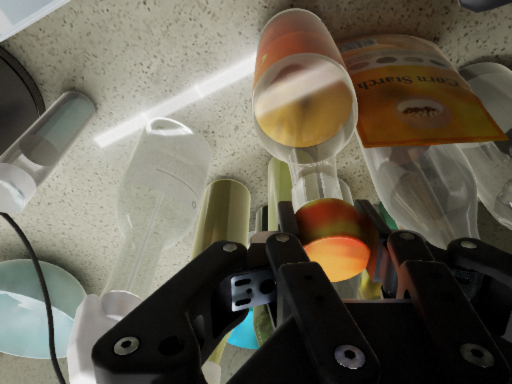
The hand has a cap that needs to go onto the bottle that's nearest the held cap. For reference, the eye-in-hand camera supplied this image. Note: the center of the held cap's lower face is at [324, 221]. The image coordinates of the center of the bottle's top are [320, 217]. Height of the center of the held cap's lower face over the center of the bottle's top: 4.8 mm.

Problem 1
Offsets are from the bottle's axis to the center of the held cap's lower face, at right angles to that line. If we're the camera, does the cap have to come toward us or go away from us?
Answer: away from us

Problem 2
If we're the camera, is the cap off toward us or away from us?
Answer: toward us

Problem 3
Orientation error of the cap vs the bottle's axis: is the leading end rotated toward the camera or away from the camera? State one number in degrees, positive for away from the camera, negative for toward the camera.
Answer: -1.4
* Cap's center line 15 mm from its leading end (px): [329, 246]
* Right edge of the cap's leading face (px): [358, 215]
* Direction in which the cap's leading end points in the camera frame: [0.00, -0.66, 0.75]
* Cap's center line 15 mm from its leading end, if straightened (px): [328, 246]
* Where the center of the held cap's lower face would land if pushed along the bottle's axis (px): [323, 213]
